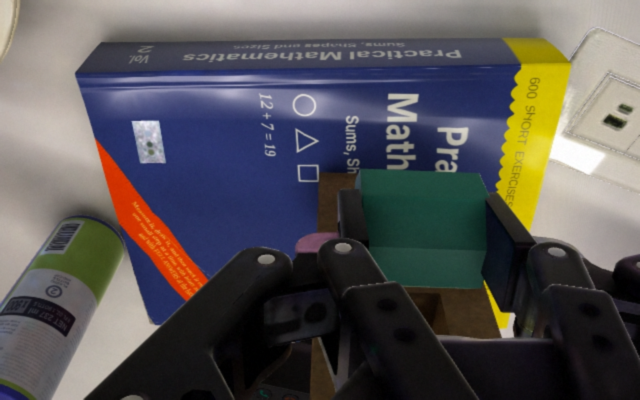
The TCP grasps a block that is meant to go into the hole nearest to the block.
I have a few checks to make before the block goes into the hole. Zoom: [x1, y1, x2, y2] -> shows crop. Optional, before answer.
[260, 100, 560, 400]
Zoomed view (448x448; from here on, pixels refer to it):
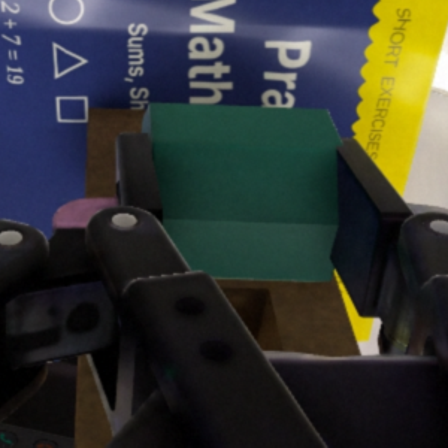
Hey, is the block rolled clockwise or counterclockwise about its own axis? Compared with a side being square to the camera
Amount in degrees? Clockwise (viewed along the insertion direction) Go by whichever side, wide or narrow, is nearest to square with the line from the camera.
14 deg counterclockwise
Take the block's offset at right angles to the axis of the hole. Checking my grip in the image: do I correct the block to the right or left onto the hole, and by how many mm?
Left, 1.8 mm
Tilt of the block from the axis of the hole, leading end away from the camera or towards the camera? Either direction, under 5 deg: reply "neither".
neither
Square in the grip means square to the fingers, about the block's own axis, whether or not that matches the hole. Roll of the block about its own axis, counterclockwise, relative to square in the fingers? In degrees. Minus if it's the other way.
0
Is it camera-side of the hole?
No.
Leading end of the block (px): (220, 255)
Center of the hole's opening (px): (198, 344)
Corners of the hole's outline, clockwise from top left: (113, 283), (269, 288), (298, 416), (114, 410)
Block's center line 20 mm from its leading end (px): (232, 190)
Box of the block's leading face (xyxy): [136, 227, 311, 286]
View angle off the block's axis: 48 deg
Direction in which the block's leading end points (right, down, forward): [-0.04, 0.82, 0.57]
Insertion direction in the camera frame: [-0.02, 0.81, 0.59]
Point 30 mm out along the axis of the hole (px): (212, 257)
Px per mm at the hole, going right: 4.1
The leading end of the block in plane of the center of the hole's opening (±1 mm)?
No
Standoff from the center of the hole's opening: 22.2 mm
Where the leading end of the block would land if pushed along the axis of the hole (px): (209, 318)
